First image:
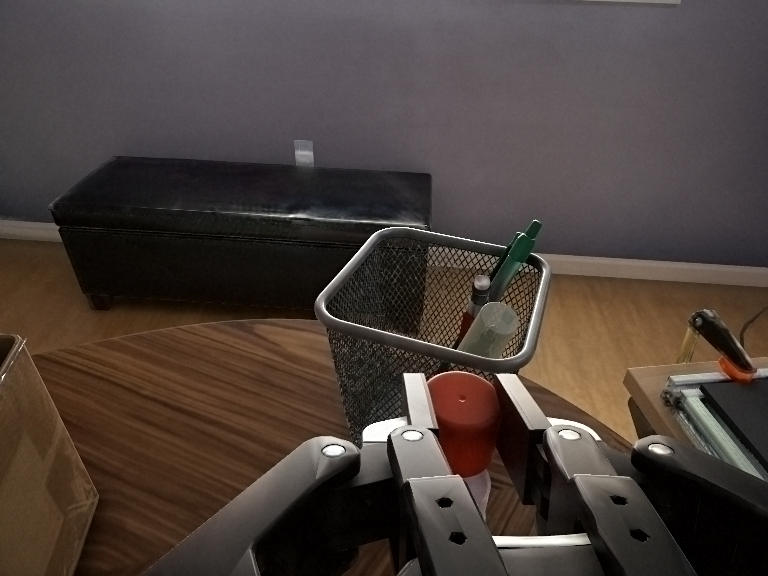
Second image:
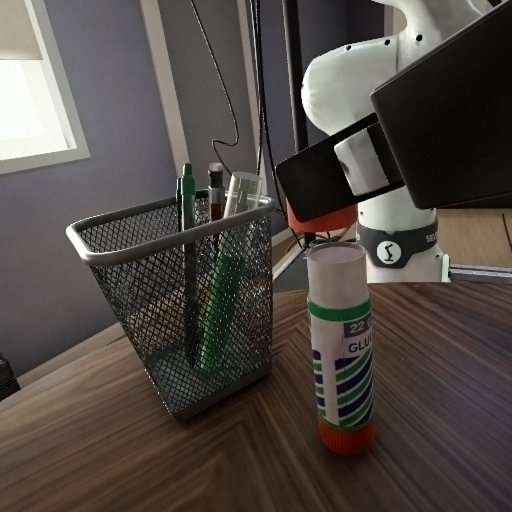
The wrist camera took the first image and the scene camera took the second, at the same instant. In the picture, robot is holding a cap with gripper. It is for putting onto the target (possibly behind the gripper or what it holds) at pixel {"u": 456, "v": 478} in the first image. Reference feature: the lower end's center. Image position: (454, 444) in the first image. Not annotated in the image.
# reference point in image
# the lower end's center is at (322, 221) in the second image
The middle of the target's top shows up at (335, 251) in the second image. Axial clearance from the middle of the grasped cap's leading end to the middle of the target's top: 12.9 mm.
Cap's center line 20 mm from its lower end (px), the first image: (461, 401)
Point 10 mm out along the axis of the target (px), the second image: (334, 228)
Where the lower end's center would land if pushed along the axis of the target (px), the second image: (324, 252)
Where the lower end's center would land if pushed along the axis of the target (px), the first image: (449, 469)
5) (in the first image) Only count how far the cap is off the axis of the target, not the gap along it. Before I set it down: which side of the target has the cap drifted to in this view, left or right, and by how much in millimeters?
Left, 2.7 millimeters
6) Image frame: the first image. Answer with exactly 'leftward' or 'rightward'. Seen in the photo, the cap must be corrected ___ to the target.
rightward
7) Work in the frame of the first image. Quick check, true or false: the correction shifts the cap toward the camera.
True
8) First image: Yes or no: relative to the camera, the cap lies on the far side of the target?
Yes
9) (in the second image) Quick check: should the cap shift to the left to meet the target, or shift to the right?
It should shift to the right.
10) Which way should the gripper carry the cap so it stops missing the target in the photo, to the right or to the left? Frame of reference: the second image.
It should carry it to the right.
